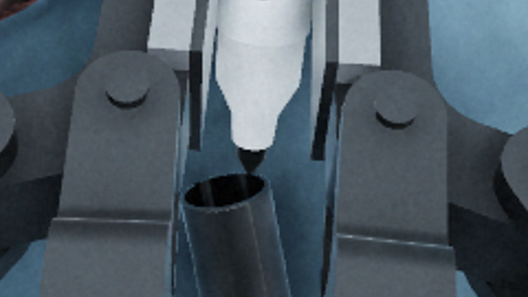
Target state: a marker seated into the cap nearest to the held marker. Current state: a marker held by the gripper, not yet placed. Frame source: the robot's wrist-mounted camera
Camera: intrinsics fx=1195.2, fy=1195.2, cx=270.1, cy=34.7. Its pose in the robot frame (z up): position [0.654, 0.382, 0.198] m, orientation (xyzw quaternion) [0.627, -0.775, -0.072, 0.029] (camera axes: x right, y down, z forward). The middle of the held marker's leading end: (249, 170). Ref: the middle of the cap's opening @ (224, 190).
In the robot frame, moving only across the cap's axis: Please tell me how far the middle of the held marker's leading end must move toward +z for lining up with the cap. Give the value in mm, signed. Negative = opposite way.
-2.2
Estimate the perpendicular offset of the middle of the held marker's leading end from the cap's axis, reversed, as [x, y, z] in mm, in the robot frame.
[0.5, 4.8, -2.2]
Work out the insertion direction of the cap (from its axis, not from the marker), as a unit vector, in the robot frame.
[-0.99, 0.05, -0.12]
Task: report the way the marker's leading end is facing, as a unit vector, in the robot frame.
[-0.90, 0.29, -0.33]
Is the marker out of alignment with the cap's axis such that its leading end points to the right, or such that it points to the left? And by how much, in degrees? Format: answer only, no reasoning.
left, 13°
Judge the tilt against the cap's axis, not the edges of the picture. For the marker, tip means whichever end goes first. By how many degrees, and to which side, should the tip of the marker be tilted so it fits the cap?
13° to the right
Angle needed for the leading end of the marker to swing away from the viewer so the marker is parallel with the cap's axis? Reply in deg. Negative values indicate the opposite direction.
-15
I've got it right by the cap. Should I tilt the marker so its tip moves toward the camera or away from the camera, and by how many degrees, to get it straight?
Tip toward the camera, 15°
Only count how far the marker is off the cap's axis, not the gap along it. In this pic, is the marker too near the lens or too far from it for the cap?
Too near
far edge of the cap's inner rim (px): (222, 175)
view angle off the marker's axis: 56°
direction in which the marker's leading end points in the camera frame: [-0.08, 0.88, 0.47]
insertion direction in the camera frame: [0.17, 0.95, 0.25]
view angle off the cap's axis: 68°
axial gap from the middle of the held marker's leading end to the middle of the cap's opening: 3.5 mm
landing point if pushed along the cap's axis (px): (253, 191)
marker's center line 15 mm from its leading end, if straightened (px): (233, 81)
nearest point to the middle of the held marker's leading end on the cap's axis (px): (220, 170)
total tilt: 19°
